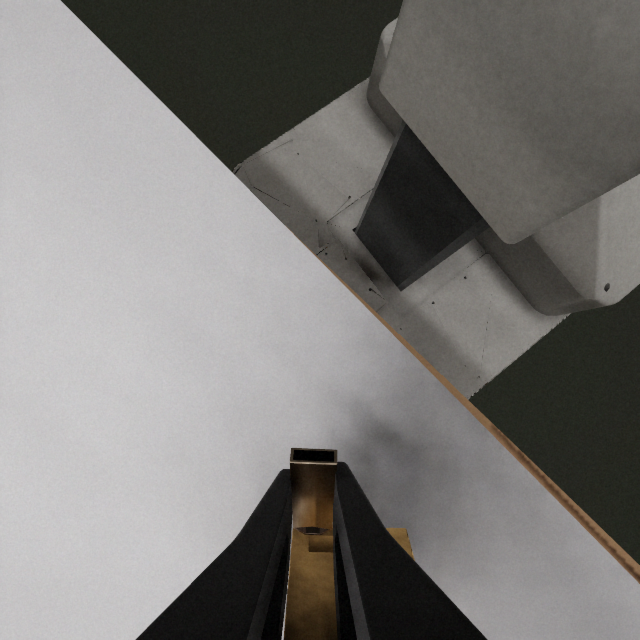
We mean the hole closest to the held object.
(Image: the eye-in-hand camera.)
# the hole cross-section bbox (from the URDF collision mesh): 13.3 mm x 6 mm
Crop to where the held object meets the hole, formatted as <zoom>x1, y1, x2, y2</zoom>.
<zoom>220, 390, 420, 590</zoom>
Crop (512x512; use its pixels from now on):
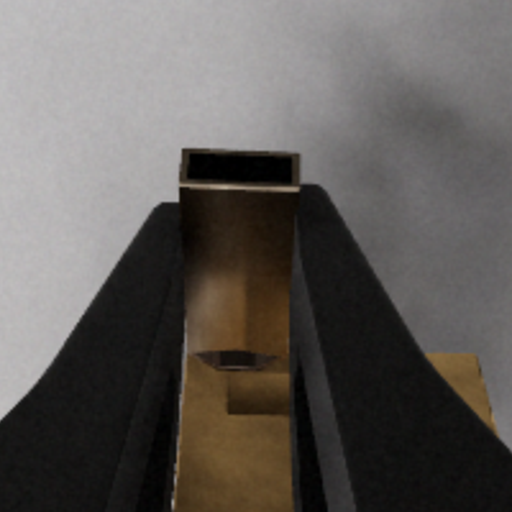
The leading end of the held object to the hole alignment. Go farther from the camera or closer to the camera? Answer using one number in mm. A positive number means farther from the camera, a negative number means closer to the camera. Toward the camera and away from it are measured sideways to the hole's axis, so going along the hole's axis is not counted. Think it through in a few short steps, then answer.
Leading end at (237,353), hole at (283,393)
Gap along the axis ≈ 2.4 mm
Pushed straight in, it lands at (237,369)
Its miss has a component of 22.6 px farther from the camera
Scale that way ≈ 7.01 px/mm
Offset = 22.6 / 7.01 = 3.2 mm
Answer: -3.2
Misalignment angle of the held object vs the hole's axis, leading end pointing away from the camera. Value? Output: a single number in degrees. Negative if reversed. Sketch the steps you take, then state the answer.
If it were straight, the held object would be seen about 45° from end-on
It's seen about 25° from end-on
Its tail end leans 45 - 25 = 20° closer to the camera, so its leading end points farther from the camera
Answer: +20
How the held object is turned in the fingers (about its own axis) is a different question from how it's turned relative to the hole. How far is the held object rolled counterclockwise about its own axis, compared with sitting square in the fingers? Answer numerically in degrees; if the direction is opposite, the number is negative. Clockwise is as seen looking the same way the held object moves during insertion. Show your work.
Across its leading end, its midline runs from (206,351) to (268,354)
Square in the fingers, that would run from (206,352) to (268,353)
So it's rolled about 1° clockwise
Answer: -1
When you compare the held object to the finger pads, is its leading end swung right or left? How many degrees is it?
0°
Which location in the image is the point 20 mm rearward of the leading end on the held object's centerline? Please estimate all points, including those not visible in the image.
(239,263)
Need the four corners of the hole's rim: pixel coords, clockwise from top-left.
(227,371), (337,374), (341,417), (226,414)
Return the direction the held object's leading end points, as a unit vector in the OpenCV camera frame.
[-0.02, 0.81, 0.59]
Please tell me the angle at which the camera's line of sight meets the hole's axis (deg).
43
